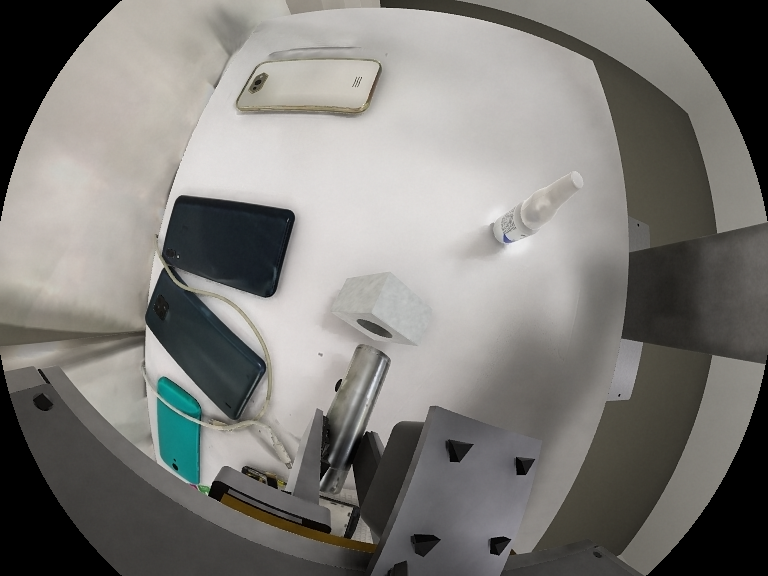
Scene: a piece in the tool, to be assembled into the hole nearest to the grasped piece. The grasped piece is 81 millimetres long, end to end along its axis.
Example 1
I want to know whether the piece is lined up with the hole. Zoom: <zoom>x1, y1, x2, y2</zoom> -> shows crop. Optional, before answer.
<zoom>250, 270, 480, 500</zoom>
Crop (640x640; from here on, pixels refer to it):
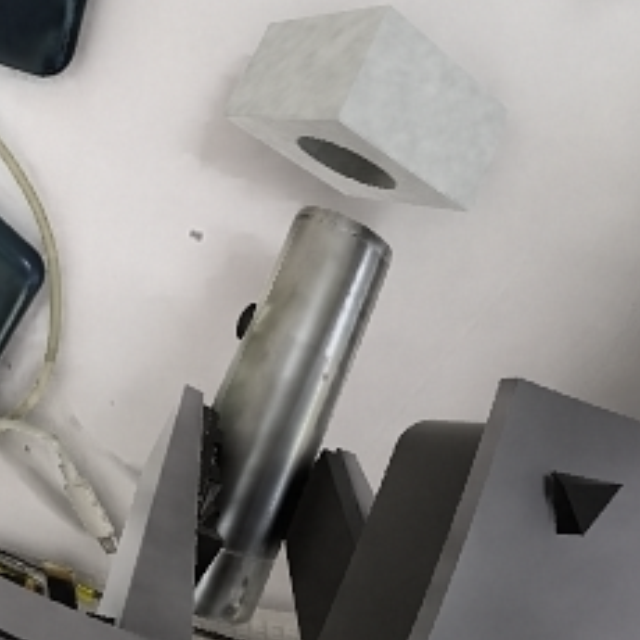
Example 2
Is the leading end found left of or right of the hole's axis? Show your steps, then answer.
Leading end at (346,234), hole at (346,164)
Gap along the axis ≈ 14.4 mm
Pushed straight in, it lands at (373,173)
Its miss has a component of 27.7 px right
Scale that way ≈ 4.69 px/mm
Offset = 27.7 / 4.69 = 5.9 mm
=> Right
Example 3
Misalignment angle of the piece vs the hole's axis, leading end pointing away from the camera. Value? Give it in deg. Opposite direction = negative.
10
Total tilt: 10°
